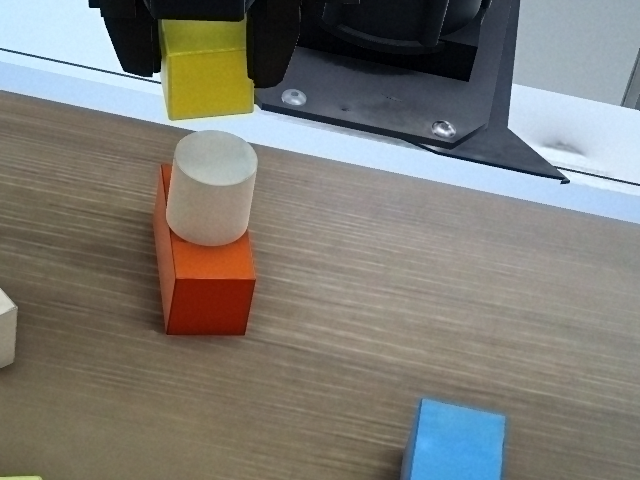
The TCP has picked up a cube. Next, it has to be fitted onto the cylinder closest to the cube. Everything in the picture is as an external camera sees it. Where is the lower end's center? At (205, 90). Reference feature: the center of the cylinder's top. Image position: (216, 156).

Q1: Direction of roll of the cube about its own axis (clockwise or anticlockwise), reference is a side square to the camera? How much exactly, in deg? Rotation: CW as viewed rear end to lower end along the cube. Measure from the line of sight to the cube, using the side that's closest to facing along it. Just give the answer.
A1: 8° anticlockwise

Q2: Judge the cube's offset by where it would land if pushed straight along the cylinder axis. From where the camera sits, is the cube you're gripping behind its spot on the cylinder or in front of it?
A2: Behind

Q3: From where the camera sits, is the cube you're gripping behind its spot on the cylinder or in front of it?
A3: Behind

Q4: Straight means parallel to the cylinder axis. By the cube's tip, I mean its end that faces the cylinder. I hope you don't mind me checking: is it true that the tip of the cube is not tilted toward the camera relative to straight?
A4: Yes

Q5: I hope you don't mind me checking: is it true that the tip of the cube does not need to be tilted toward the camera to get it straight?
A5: No

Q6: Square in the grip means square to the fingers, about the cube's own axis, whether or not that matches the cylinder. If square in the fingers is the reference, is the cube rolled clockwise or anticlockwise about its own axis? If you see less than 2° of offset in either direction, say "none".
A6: anticlockwise

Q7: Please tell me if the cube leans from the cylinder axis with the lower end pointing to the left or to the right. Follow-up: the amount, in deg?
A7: 7° right
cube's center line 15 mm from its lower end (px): (205, 56)
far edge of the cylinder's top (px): (220, 129)
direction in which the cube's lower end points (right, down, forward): [-0.04, 0.71, 0.70]
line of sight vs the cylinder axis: 49°
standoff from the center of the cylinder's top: 26.7 mm
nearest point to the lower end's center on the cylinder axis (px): (225, 98)
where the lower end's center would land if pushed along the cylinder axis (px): (197, 148)
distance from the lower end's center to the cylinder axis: 7.7 mm
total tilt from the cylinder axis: 7°
